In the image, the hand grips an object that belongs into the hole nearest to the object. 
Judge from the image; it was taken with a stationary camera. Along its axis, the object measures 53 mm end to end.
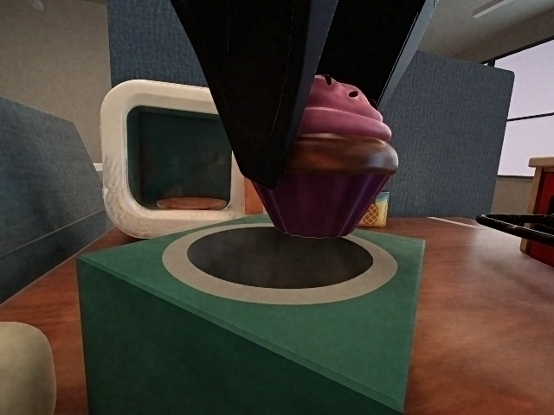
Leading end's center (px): (313, 230)
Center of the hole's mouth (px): (280, 247)
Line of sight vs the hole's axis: 72°
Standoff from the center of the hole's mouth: 3.7 mm
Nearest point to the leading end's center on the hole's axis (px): (280, 236)
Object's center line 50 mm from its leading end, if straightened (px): (323, 83)

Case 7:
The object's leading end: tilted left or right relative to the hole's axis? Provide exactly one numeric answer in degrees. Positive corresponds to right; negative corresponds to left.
1

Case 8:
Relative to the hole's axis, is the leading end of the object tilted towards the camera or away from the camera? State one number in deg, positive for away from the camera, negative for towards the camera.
-3

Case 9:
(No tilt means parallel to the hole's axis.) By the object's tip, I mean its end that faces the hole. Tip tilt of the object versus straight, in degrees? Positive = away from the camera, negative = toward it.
-3°

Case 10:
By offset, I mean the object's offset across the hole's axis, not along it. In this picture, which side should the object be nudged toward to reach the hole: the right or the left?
It should be nudged toward the left.

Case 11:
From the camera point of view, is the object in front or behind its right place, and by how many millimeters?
Behind, 10.5 mm
